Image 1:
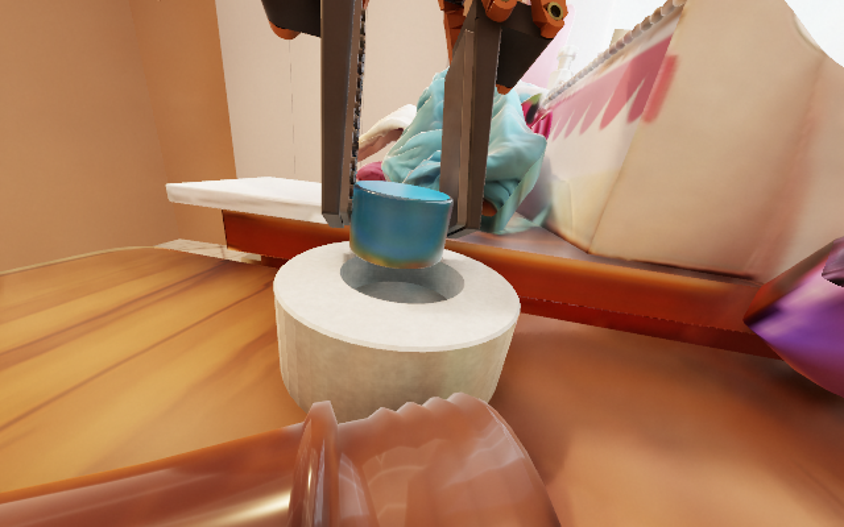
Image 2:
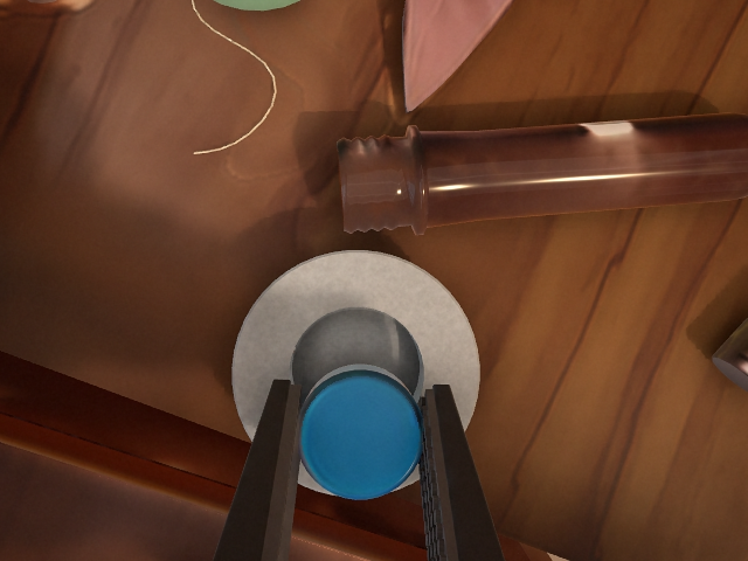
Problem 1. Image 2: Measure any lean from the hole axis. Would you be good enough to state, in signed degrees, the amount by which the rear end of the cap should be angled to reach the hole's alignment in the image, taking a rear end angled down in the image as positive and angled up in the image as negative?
+4°
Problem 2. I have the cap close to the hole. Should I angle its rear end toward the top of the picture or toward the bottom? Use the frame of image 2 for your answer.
Bottom
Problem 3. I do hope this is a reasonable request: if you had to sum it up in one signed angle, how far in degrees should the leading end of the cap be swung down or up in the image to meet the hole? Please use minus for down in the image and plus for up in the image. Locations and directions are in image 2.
+4°
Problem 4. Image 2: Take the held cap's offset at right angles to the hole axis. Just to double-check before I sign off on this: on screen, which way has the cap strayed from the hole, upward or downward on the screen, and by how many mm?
Downward, 12.8 mm
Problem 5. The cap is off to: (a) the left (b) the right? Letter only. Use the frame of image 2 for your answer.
b
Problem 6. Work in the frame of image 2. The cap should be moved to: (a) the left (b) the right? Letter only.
a
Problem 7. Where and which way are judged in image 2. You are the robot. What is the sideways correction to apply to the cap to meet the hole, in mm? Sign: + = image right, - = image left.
-0.7 mm
